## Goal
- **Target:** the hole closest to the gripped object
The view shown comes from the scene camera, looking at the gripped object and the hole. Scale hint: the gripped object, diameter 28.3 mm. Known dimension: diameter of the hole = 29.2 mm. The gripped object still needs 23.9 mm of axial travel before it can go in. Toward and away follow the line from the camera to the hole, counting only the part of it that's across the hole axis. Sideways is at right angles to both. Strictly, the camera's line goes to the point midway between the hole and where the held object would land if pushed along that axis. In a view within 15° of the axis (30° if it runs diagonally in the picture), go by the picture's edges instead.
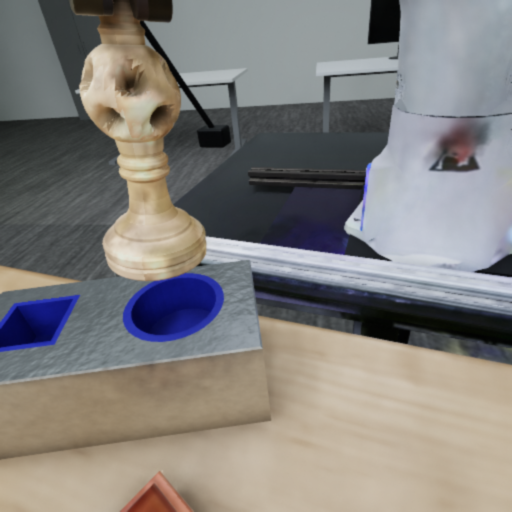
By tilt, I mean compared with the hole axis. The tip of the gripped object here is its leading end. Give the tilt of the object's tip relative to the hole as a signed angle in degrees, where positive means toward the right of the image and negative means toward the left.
-7°
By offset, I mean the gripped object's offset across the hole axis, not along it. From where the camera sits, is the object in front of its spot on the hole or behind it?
in front
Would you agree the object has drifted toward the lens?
Yes
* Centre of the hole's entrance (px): (174, 303)
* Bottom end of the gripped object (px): (158, 254)
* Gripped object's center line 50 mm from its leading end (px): (128, 59)
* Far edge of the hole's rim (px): (167, 280)
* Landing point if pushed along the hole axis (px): (176, 313)
